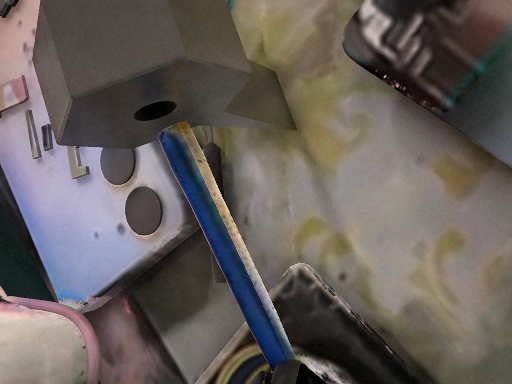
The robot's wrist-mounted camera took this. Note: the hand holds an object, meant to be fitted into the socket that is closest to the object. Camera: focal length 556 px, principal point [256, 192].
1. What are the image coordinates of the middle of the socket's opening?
[155, 111]

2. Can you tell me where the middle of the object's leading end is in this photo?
[172, 129]

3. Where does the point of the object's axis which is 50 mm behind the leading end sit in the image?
[264, 323]

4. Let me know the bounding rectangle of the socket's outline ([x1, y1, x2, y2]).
[133, 101, 176, 120]

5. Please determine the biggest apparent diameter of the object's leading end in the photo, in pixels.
33 px

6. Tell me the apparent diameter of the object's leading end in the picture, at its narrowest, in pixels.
9 px

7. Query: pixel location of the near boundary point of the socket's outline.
[152, 103]

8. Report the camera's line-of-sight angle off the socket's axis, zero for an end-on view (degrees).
69°

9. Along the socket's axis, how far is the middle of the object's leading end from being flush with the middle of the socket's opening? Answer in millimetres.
3.1 mm

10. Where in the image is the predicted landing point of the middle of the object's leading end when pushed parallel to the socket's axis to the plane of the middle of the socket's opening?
[168, 118]

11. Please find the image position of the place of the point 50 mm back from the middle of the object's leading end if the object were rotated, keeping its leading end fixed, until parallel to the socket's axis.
[240, 334]

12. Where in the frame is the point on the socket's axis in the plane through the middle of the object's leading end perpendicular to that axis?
[159, 123]

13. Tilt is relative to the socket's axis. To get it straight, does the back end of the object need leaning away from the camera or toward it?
Toward the camera

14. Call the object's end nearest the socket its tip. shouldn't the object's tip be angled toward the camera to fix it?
no

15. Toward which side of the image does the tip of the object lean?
Left

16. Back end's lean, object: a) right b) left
a

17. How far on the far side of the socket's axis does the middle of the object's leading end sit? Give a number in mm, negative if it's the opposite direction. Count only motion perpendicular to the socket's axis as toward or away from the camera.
6.9

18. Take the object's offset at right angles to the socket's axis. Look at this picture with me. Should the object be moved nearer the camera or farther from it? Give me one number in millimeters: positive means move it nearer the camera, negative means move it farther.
+6.9 mm
